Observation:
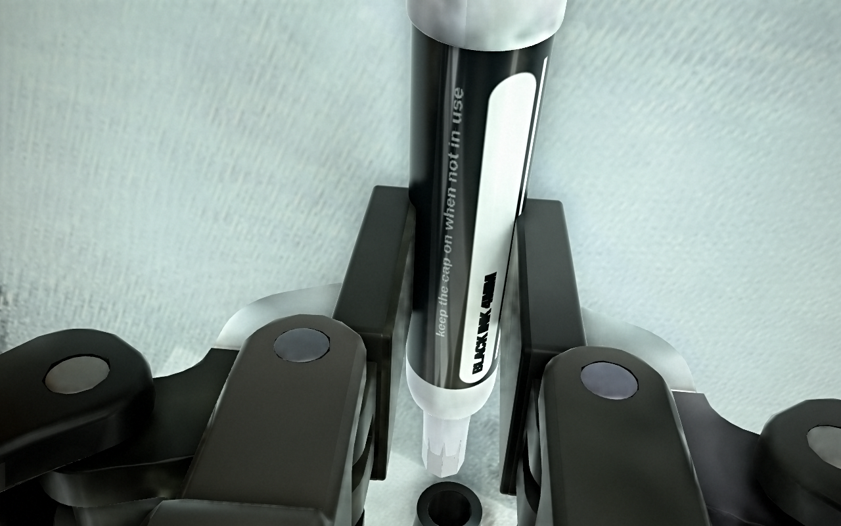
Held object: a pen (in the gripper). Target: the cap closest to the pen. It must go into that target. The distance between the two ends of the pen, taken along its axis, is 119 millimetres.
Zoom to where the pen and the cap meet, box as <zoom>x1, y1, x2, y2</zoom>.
<zoom>300, 286, 540, 526</zoom>
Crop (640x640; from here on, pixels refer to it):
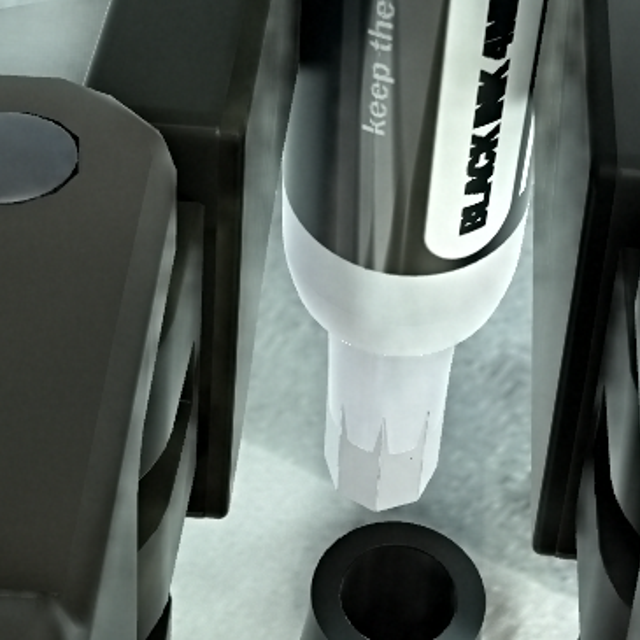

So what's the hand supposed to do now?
Tilt the pen's rear end 9° away from the camera, pivoting on its leading end. Move the pen 2.8 mm right and 1.1 mm away from the camera. Then slide it straight in.

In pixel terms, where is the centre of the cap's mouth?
[398, 594]

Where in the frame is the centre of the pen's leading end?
[380, 459]

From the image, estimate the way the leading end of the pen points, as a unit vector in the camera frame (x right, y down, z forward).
[-0.02, 0.69, 0.72]

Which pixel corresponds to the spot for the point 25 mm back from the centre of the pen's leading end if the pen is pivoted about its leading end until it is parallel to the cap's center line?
[403, 241]

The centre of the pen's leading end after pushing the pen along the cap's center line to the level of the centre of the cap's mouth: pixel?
[365, 600]

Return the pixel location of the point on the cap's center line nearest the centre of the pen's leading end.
[415, 453]
